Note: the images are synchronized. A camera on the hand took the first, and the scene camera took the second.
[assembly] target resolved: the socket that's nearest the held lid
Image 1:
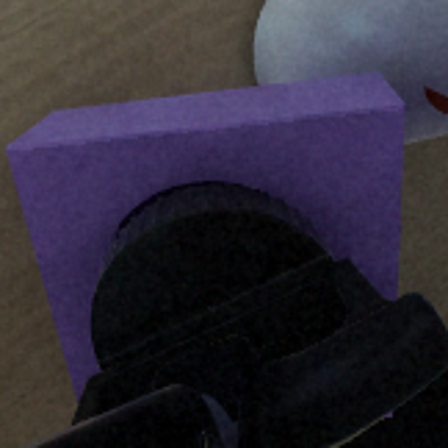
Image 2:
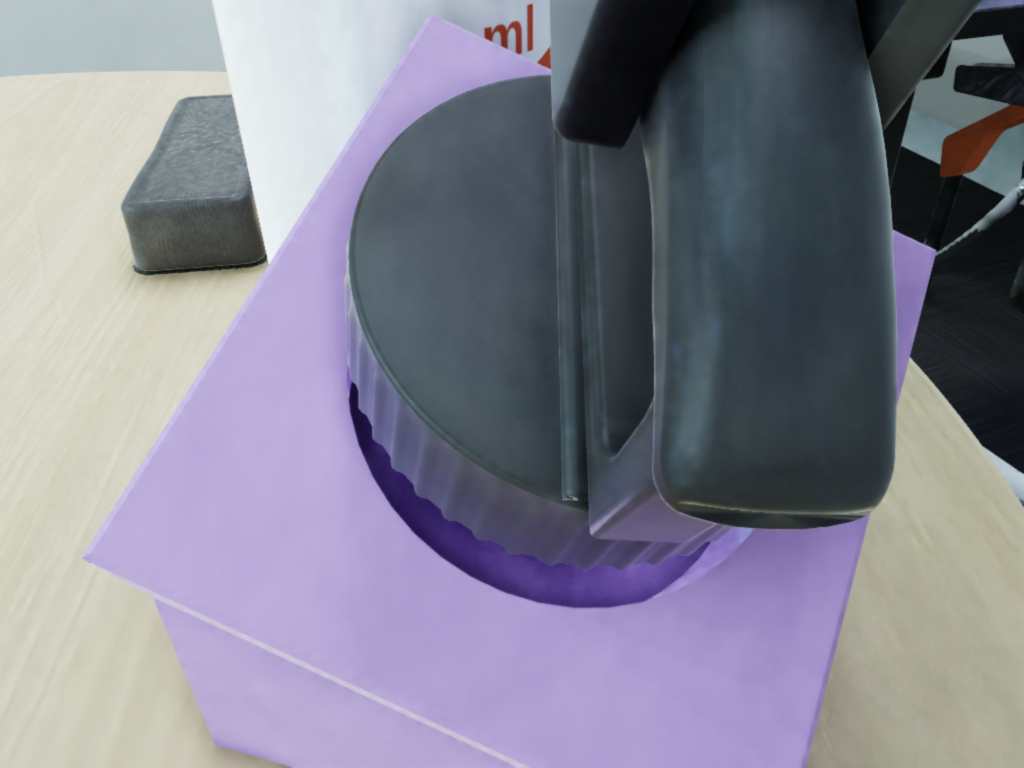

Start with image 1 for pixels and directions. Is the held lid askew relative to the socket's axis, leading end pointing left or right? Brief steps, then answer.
Leading end at [216, 296]
20 mm back along its center line: [219, 333]
If it were straight, that would be at [210, 337]
The difference has a component of 8.4 px right
At about 3.87 px/mm, that's 8.4 / 3.87 = 2.2 mm
Its rear end leans asin(2.2 / 20) = 6° that way, so its leading end points left
Answer: Left
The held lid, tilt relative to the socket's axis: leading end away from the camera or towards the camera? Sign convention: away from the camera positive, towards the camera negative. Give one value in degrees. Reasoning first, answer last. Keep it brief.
Leading end at [216, 296]
20 mm back along its center line: [219, 333]
If it were straight, that would be at [210, 337]
The difference has a component of 4.9 px towards the camera
At about 3.16 px/mm, that's 4.9 / 3.16 = 1.6 mm
Its rear end leans asin(1.6 / 20) = 5° that way, so its leading end points away from the camera
Answer: 5
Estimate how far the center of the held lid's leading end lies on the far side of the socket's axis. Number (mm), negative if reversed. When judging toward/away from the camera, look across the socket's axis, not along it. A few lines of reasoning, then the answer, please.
Image 1: leading end at [216, 296], socket at [213, 291]
Image 2: leading end at [580, 345], socket at [577, 374]
Let g be the gap along the axis, d the offset away from image 1's camera, and s the offset to the right in image 1
s ≈ 1.3 mm
In image 1 it looks 1.2 mm out along the axis: 0.52 g + 0.85 d - 0.01 s = 1.2
In image 2 it looks -2.0 mm across the axis (right is positive): 1.0 d + 0.09 s = -2.0
Solving: g = 5.8 mm, d = -2.1 mm
Answer: -2.1
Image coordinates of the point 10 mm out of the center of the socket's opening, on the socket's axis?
[210, 309]
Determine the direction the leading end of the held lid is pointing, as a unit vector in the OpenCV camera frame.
[0.05, -0.43, 0.90]
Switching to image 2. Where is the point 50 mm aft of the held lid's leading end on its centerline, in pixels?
[703, 83]
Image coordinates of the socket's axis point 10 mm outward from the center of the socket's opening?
[594, 349]
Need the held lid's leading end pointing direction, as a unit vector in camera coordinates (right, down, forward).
[-0.17, 0.47, 0.87]
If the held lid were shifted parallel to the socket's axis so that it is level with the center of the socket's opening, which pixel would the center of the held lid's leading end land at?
[571, 360]
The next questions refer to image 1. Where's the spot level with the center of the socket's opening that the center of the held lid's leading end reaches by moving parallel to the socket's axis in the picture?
[218, 286]
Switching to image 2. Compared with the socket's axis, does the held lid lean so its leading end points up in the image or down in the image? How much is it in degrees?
Down, 8°
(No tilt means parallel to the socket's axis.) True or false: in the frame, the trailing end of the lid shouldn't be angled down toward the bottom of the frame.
False
